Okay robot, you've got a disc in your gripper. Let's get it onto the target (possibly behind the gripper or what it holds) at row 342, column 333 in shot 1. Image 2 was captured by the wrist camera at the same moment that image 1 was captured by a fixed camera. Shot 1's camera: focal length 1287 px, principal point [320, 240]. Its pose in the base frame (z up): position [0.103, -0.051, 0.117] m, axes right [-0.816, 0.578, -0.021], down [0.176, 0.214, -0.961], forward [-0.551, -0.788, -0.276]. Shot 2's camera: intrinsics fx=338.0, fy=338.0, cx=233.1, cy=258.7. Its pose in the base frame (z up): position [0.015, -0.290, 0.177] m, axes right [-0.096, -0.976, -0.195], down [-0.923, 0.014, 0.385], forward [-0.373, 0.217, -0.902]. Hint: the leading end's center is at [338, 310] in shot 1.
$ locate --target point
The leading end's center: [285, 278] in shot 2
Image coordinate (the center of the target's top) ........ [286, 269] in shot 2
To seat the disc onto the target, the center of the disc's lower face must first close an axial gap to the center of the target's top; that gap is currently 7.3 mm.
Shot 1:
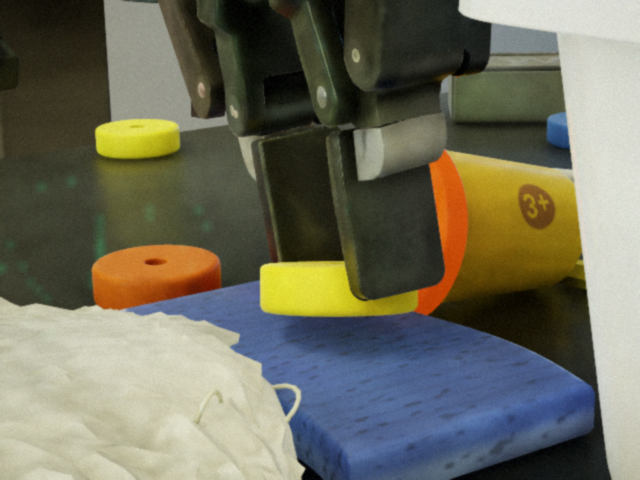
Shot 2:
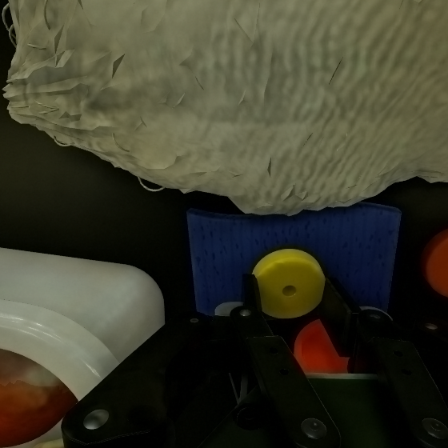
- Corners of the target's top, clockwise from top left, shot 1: [100, 311], [317, 262], [609, 377], [359, 462]
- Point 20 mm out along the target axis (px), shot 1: [332, 259]
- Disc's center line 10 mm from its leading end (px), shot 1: [338, 267]
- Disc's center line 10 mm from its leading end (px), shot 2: [289, 290]
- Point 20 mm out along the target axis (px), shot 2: [284, 287]
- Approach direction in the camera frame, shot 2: [0.20, -0.38, 0.90]
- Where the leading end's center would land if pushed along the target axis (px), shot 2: [286, 272]
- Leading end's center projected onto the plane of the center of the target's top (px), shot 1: [339, 340]
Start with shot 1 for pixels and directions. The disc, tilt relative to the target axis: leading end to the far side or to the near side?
Near side
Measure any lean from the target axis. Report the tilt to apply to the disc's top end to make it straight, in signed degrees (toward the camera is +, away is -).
+15°
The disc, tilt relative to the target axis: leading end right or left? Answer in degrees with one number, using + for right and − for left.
-1
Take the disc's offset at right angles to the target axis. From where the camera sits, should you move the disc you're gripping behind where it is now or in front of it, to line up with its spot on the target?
In front
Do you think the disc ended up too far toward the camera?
No
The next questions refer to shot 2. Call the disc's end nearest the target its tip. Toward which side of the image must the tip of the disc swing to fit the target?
Right
